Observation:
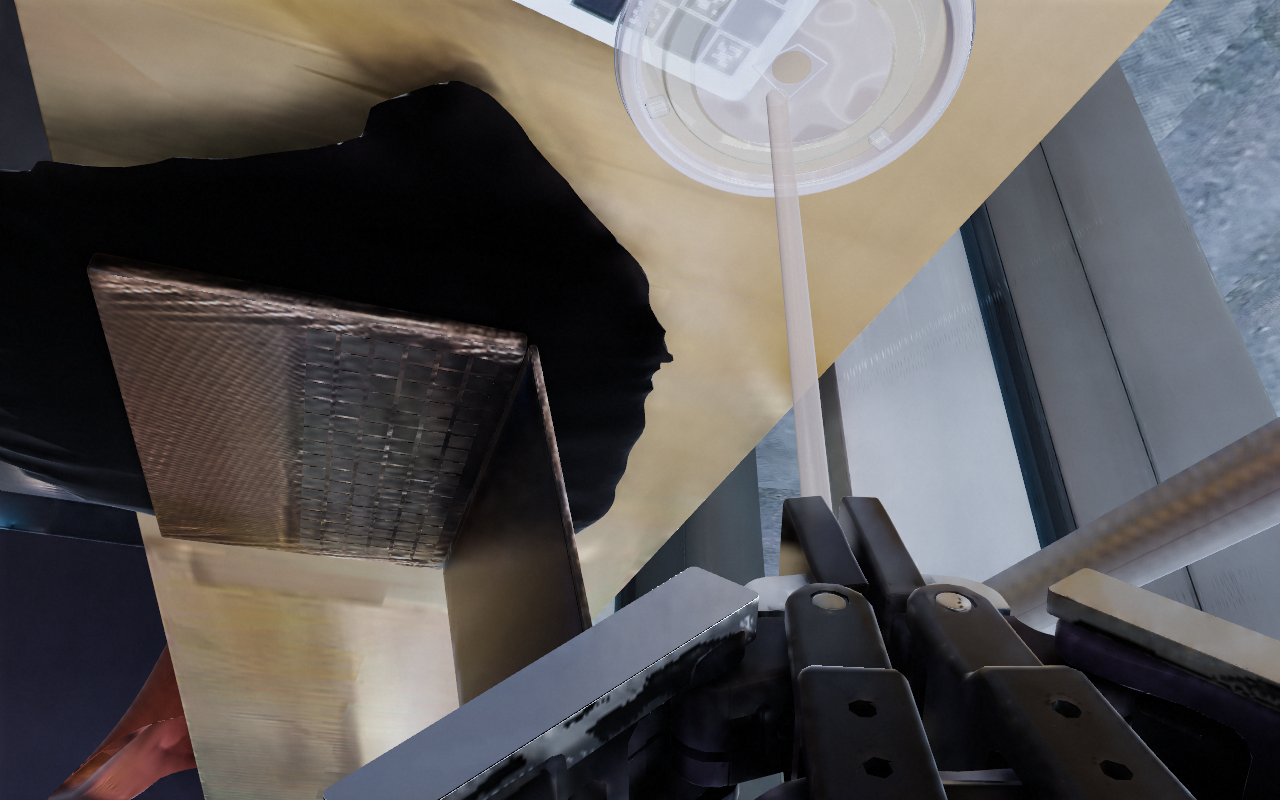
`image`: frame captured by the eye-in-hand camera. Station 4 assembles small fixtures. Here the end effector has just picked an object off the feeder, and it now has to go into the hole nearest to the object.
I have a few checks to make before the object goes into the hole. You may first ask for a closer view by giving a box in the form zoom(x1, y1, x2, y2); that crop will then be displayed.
zoom(650, 0, 880, 230)
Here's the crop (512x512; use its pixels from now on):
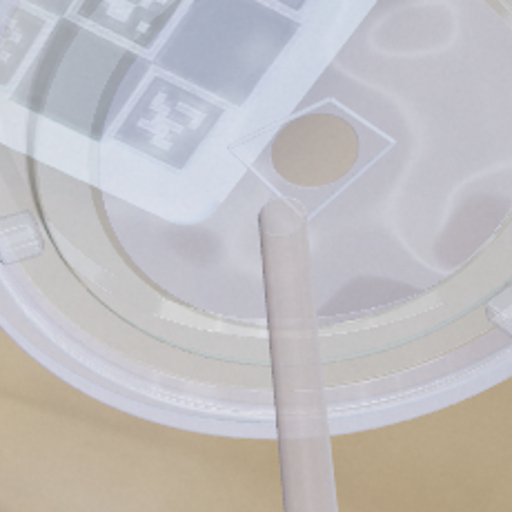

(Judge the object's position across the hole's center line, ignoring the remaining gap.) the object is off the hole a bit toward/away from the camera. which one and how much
toward, 4.4 mm

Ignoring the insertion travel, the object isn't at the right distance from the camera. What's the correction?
Move it farther from the camera.

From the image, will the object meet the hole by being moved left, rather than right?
No

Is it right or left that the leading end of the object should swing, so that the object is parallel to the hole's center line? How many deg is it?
left, 1°

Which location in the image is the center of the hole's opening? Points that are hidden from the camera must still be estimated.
[305, 161]

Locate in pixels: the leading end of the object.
[281, 216]

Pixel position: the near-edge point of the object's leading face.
[279, 196]

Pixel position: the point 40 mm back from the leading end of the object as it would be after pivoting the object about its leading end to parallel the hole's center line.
[310, 446]
